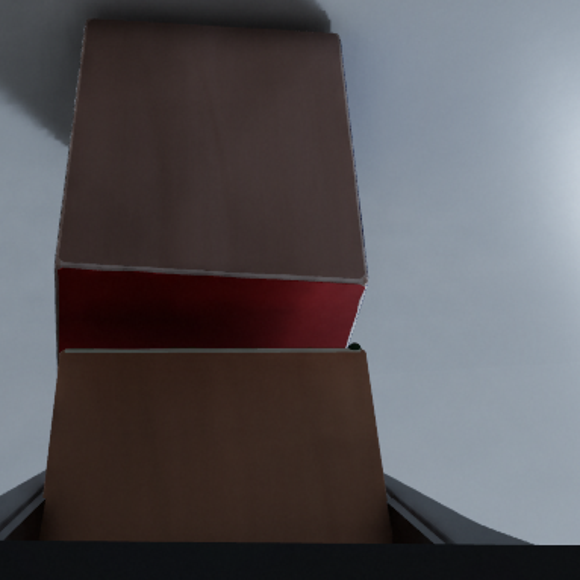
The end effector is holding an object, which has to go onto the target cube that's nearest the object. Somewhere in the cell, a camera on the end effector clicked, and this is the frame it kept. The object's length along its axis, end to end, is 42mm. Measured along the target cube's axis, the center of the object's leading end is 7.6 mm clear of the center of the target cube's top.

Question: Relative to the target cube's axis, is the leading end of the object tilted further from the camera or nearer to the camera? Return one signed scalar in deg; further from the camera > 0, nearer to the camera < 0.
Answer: 8

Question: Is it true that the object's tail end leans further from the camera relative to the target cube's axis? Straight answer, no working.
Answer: no

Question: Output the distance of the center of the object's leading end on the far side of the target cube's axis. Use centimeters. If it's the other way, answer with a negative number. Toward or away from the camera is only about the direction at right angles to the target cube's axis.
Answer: 0.58

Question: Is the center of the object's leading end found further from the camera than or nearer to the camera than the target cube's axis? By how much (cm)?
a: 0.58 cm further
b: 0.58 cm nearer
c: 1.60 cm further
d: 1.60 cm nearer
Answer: a

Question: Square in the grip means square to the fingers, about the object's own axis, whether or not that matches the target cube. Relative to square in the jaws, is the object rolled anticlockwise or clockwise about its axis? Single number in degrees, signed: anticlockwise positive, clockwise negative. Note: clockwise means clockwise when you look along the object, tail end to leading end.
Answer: 1

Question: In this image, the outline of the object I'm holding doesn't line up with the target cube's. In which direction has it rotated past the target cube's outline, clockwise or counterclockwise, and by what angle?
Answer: Counterclockwise, 5°.

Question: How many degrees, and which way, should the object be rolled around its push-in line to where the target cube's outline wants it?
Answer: 5° clockwise.

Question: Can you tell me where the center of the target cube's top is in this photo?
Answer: (200, 350)

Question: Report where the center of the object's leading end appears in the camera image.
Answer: (213, 428)

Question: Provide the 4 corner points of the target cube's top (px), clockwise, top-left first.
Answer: (51, 264), (371, 282), (326, 423), (56, 409)

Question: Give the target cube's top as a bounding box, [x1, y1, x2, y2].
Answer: [51, 264, 371, 423]

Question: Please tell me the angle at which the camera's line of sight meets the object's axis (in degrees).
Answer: 60

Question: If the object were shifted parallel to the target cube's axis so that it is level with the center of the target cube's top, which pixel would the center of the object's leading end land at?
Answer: (213, 371)

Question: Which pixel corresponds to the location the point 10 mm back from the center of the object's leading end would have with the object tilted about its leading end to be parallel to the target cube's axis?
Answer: (213, 512)

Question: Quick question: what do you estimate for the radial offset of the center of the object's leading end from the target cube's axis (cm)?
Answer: 0.61
